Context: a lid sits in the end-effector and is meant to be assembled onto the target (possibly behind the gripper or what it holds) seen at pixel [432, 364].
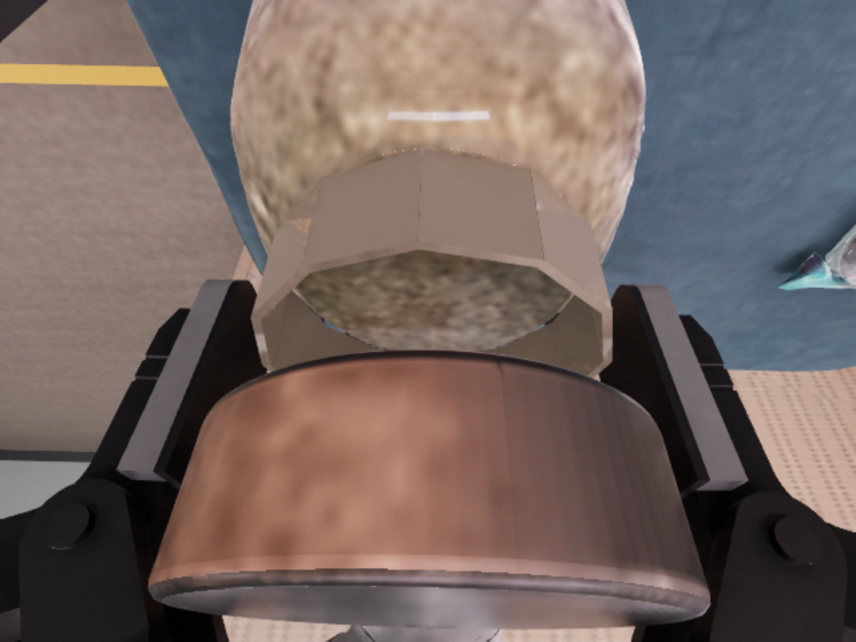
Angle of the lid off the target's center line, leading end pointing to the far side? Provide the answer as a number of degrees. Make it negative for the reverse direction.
3
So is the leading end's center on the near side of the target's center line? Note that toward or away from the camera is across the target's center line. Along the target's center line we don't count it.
No
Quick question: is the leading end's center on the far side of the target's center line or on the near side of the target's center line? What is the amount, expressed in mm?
Far side, 3 mm
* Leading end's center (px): (430, 459)
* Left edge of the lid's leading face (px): (220, 454)
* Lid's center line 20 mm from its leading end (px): (426, 613)
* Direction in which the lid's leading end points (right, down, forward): [0.02, -0.80, 0.60]
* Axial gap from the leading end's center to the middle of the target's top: 15 mm
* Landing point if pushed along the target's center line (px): (432, 372)
